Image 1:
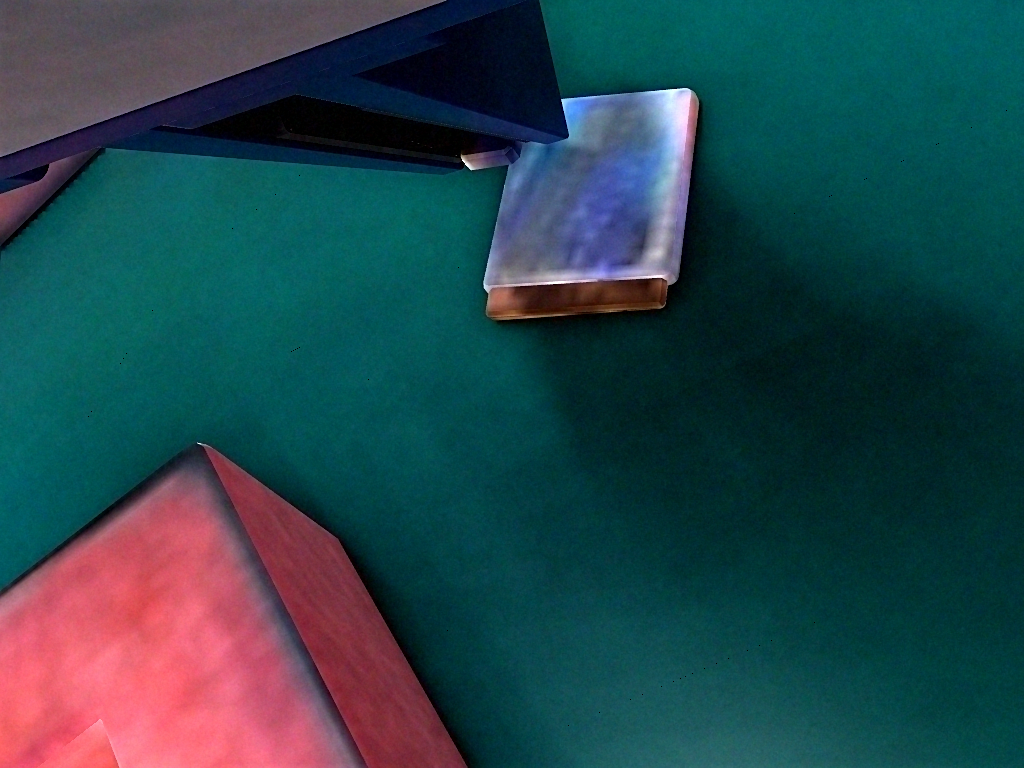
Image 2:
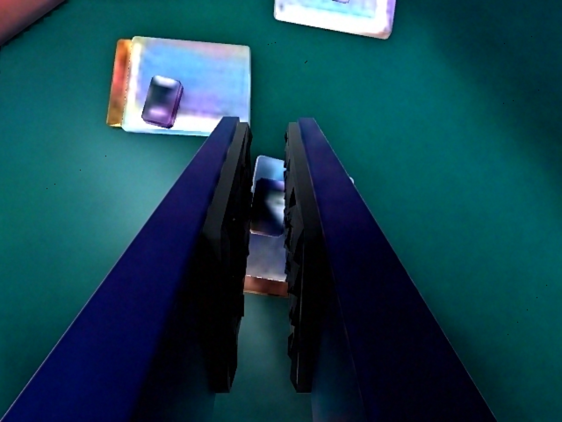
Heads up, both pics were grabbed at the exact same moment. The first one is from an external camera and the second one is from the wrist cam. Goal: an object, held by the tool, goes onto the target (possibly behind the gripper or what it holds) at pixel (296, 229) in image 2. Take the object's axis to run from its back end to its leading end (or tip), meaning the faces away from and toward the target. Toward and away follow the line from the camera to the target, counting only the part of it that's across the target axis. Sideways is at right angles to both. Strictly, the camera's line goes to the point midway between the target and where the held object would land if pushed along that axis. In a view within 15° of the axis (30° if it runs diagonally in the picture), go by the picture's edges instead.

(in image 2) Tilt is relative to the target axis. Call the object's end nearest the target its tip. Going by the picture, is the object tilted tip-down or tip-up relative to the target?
tip-down

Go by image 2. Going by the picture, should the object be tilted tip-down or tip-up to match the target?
tip-up

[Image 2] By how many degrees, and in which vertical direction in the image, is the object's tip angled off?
2° down

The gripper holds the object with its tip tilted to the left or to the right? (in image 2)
The tip is tilted to the right.

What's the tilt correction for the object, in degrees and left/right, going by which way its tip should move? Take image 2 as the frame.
2° left

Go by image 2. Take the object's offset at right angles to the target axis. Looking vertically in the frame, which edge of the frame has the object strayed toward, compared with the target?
The top edge

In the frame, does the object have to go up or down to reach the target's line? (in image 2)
It has to go down in the frame.

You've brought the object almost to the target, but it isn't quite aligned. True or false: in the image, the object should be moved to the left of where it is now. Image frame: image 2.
False

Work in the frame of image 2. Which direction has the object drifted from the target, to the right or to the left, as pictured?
It has drifted to the left.
